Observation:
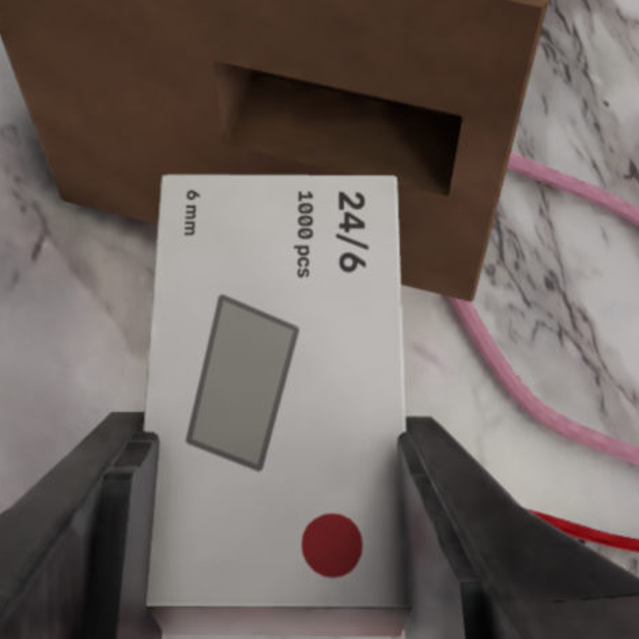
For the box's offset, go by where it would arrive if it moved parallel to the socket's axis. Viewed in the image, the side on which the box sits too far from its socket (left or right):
Left
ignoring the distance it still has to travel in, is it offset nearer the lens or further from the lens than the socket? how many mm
nearer the lens, 1.6 mm
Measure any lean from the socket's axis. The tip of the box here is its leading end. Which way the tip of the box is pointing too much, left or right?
It points too much to the left.
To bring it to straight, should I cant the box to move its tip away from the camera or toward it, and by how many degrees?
Tip toward the camera, 3°
